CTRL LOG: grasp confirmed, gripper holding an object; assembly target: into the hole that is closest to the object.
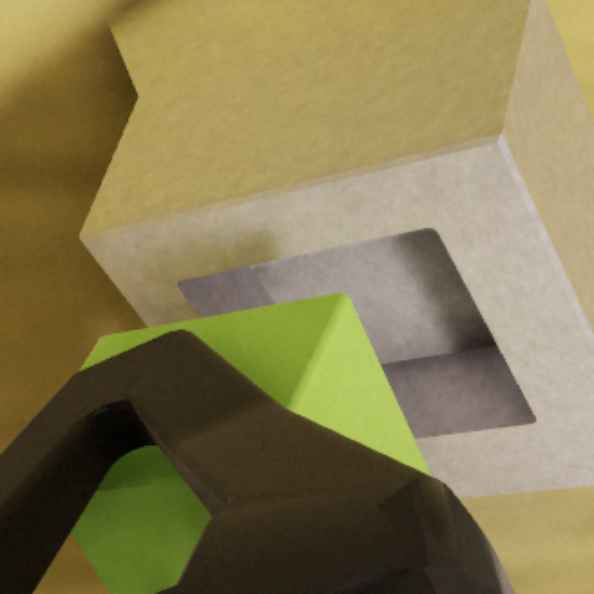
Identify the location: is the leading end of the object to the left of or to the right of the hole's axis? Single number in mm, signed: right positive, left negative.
-7.2
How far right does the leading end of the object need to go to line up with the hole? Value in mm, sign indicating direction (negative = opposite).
7.2
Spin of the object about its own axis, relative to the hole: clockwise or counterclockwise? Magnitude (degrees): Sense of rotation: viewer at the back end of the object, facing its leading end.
0°
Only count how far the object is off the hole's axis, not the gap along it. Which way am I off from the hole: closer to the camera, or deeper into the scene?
Closer to the camera.
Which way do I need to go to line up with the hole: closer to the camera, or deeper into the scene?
Deeper into the scene.
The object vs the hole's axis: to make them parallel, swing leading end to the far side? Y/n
No
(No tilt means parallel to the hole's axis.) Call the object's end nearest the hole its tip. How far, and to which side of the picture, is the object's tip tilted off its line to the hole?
6° to the right
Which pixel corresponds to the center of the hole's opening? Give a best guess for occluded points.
[358, 353]
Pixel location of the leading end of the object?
[274, 425]
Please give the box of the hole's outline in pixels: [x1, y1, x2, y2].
[174, 226, 538, 453]
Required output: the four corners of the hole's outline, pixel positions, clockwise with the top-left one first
[174, 281], [434, 226], [538, 423], [299, 453]
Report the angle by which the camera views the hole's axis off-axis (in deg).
50
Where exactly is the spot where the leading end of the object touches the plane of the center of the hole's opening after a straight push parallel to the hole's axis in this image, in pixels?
[304, 323]
